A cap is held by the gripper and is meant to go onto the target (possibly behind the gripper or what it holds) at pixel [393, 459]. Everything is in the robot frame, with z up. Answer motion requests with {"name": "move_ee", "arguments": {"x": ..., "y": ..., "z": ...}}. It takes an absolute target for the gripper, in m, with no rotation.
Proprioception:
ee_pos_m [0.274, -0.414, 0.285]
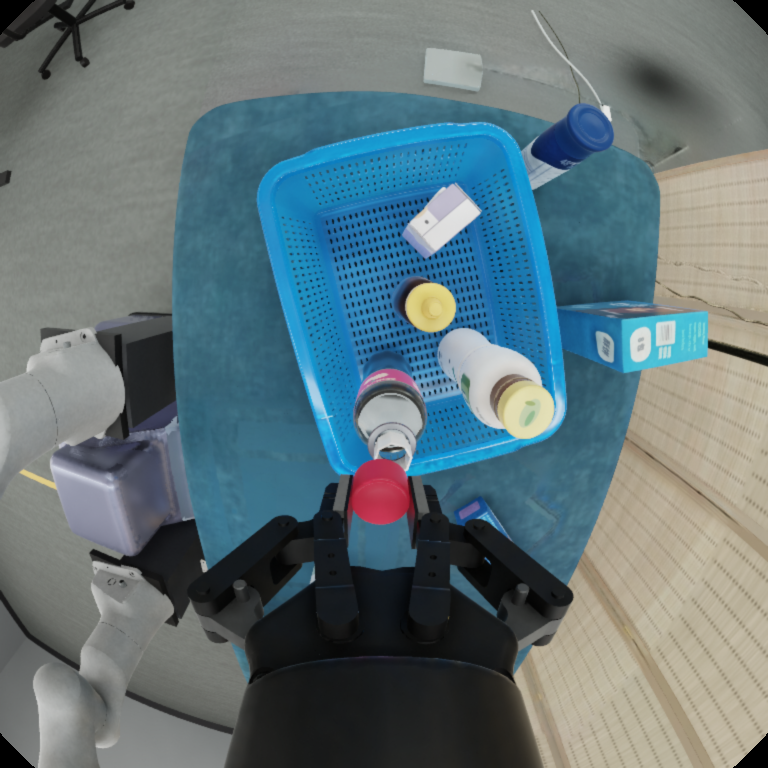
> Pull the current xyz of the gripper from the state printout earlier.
[0.274, -0.414, 0.285]

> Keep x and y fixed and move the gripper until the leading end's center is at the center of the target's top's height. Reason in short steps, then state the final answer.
Now at [0.274, -0.414, 0.285]
Move by [0.000, 0.000, -0.032]
x: 0.274 + 0.000 = 0.274
y: -0.414 + 0.000 = -0.414
z: 0.285 - 0.032 = 0.253
Answer: {"name": "move_ee", "arguments": {"x": 0.274, "y": -0.414, "z": 0.253}}
